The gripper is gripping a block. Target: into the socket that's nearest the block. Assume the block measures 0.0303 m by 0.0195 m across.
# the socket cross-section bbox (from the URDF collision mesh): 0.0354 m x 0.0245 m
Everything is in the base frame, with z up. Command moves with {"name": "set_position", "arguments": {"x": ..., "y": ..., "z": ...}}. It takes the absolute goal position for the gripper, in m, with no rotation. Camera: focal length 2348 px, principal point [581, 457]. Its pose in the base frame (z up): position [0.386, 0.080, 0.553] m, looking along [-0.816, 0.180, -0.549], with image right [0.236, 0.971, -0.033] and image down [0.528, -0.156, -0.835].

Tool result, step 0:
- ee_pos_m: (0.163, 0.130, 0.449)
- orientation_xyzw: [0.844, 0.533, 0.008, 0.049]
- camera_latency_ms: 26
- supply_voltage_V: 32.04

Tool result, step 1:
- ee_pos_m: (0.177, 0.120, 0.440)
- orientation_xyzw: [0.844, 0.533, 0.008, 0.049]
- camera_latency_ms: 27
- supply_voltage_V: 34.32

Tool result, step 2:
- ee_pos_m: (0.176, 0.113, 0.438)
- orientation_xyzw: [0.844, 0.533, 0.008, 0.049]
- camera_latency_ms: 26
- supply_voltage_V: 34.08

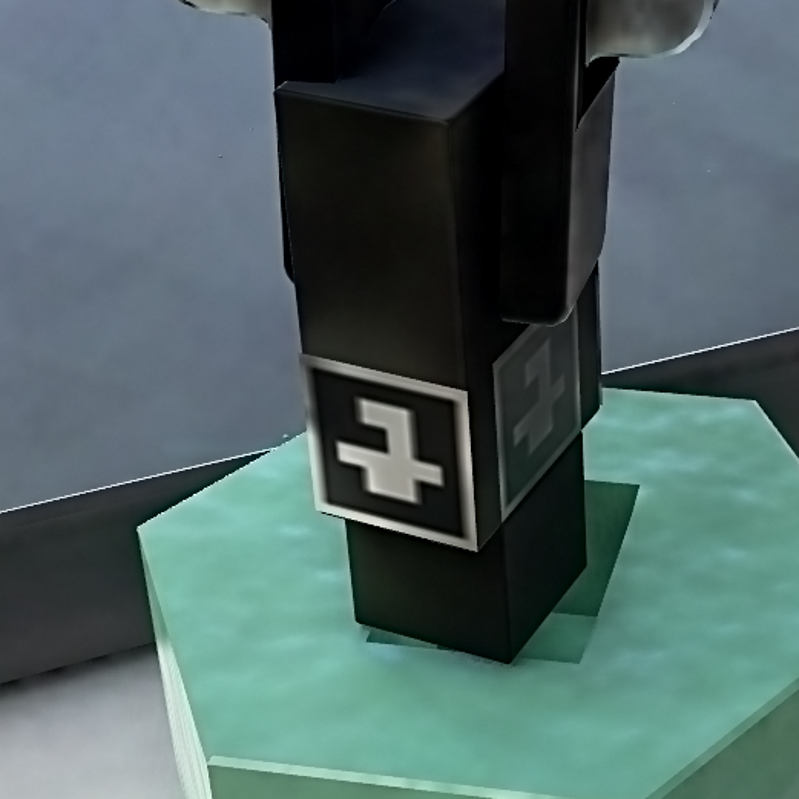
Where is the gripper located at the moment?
(0.176, 0.113, 0.438)

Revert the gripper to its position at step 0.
{"name": "set_position", "arguments": {"x": 0.163, "y": 0.130, "z": 0.449}}

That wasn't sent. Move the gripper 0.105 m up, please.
{"name": "set_position", "arguments": {"x": 0.176, "y": 0.113, "z": 0.543}}

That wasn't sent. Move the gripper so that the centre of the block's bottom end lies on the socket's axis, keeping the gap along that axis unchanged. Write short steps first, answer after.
Now at (0.176, 0.113, 0.438)
Move by (-0.006, 0.006, 0.000)
x: 0.176 - 0.006 = 0.170
y: 0.113 + 0.006 = 0.119
z: 0.438 + 0.000 = 0.438
Answer: {"name": "set_position", "arguments": {"x": 0.170, "y": 0.119, "z": 0.438}}
